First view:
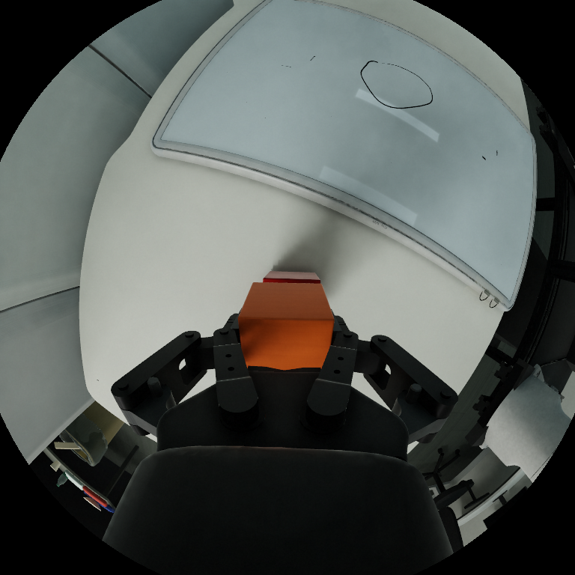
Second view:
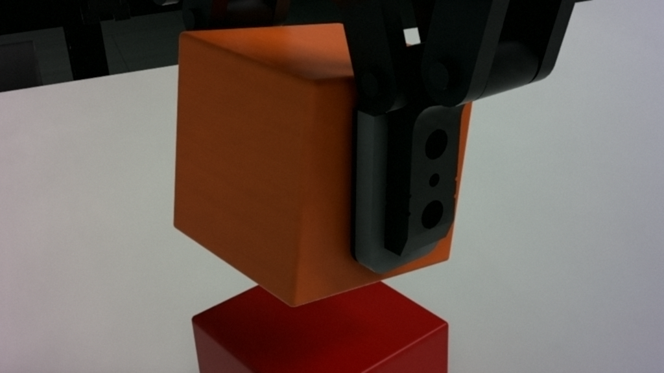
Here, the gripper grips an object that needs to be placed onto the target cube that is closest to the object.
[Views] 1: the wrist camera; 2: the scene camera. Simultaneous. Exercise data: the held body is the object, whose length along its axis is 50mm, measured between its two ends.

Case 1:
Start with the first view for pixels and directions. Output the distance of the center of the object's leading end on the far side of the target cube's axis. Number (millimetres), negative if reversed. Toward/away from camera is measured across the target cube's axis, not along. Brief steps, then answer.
The first view: leading end at [286, 312], target cube at [290, 307]
The second view: leading end at [309, 244], target cube at [317, 318]
Let g be the gap along the axis, d the offset away from the first view's camera, and s the offset to the right in the first view
s ≈ -2.9 mm
In the first view it looks 4.6 mm out along the axis: 0.29 g + 0.96 d + 0.03 s = 4.6
In the second view it looks 18.3 mm out along the axis: 0.8 g + 0.33 d + 0.5 s = 18.3
Solving: g = 25.9 mm, d = -2.9 mm
Answer: -2.9

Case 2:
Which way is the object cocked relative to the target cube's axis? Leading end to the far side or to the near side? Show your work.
Leading end at [286, 312]
50 mm back along its center line: [285, 356]
If it were straight, that would be at [283, 341]
The difference has a component of 15.6 px to the far side
At about 1.59 px/mm, that's 15.6 / 1.59 = 9.8 mm
Its back end leans asin(9.8 / 50) = 11° that way, so its leading end points to the near side
Answer: near side

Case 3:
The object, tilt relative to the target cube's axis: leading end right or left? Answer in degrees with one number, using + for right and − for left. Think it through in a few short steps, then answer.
Leading end at [286, 312]
50 mm back along its center line: [285, 356]
If it were straight, that would be at [283, 341]
The difference has a component of 3.3 px right
At about 1.82 px/mm, that's 3.3 / 1.82 = 1.8 mm
Its back end leans asin(1.8 / 50) = 2° that way, so its leading end points left
Answer: -2

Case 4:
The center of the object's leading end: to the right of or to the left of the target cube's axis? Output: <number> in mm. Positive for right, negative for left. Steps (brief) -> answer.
Leading end at [286, 312], target cube at [290, 307]
Gap along the axis ≈ 25.8 mm
Pushed straight on, it lands at [287, 303]
Its miss has a component of 3.3 px left
Scale that way ≈ 1.14 px/mm
Offset = 3.3 / 1.14 = 2.9 mm
Answer: -2.9
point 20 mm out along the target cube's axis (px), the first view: [290, 314]
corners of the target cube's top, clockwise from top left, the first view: [262, 278], [320, 280], [317, 333], [262, 331]
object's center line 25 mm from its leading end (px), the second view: [318, 150]
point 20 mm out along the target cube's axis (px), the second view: [313, 255]
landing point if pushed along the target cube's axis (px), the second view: [315, 327]
